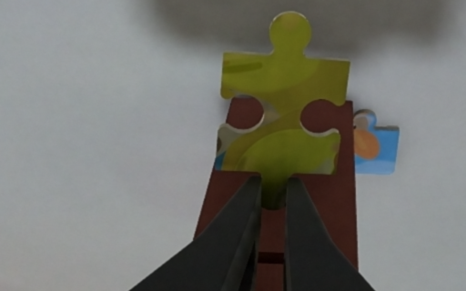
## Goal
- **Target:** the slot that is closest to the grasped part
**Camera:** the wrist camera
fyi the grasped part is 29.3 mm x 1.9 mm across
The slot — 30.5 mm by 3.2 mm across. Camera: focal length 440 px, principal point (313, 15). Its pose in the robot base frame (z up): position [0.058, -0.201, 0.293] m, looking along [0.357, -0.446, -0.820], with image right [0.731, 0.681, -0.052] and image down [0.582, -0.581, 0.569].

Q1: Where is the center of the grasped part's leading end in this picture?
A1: (272, 208)
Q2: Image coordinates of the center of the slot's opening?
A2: (277, 258)
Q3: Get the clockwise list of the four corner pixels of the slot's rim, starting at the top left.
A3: (226, 250), (330, 254), (330, 266), (223, 261)
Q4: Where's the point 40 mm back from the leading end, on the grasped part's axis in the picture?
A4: (288, 53)
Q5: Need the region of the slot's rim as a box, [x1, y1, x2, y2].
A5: [223, 250, 330, 266]
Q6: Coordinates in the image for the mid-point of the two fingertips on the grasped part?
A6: (274, 196)
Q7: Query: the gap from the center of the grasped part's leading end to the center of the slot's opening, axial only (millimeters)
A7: 27.9 mm
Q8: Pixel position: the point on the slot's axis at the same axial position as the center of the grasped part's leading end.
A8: (270, 201)
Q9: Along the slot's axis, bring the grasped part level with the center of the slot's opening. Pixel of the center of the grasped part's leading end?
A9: (279, 264)
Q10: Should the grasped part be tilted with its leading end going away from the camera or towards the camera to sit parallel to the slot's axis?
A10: away
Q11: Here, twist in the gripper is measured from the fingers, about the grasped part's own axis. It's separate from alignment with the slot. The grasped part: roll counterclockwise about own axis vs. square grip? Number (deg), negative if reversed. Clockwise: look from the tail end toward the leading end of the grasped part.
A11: 5
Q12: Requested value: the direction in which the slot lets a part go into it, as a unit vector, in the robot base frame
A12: [0.69, -0.72, 0.00]
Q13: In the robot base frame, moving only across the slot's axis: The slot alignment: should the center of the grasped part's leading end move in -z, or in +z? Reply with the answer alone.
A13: -z
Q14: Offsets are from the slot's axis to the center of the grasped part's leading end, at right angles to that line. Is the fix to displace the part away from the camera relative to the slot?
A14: Yes
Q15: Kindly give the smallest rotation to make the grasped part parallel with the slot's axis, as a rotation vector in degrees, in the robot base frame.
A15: [17, 16, 6]
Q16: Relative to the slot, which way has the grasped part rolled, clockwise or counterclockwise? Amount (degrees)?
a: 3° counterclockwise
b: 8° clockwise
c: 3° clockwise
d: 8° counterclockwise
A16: d
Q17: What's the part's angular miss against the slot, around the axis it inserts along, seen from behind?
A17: 8 degrees counterclockwise
